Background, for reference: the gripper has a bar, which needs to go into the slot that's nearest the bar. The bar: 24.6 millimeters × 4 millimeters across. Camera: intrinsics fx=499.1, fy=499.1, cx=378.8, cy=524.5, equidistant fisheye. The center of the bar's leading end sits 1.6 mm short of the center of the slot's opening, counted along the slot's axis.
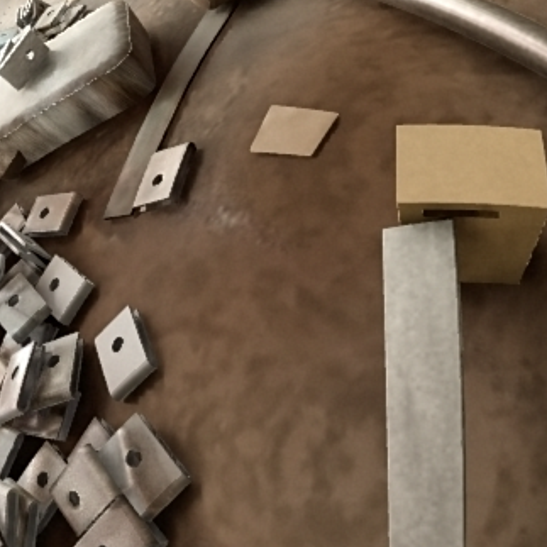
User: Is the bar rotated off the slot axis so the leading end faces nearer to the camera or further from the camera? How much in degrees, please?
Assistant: 3° nearer

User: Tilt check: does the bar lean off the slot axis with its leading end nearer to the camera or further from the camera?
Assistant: nearer

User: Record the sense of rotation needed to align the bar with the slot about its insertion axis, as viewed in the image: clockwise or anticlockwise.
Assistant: clockwise

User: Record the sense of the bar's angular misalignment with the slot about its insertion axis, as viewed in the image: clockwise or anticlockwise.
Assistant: anticlockwise

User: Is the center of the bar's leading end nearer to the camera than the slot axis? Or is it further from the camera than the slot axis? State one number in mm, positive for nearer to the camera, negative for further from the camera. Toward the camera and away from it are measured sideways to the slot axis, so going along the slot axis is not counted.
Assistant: -5

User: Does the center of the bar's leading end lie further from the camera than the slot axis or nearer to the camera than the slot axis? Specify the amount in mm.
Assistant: 5 mm further

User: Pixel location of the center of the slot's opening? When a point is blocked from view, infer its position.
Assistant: (461, 213)

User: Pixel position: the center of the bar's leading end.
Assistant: (418, 225)

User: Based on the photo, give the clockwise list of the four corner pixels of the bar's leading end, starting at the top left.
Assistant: (381, 228), (453, 218), (456, 223), (385, 233)

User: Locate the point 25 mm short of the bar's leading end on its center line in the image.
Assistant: (421, 292)

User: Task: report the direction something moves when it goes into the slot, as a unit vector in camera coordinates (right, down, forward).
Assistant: [0.01, -1.00, -0.07]

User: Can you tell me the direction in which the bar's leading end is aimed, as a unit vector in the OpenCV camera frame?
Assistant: [-0.02, -0.99, -0.12]

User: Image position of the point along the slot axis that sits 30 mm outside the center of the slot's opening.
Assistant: (465, 294)

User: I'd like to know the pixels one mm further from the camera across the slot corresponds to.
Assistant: 1.5

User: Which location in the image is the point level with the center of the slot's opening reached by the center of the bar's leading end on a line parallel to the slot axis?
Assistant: (418, 221)
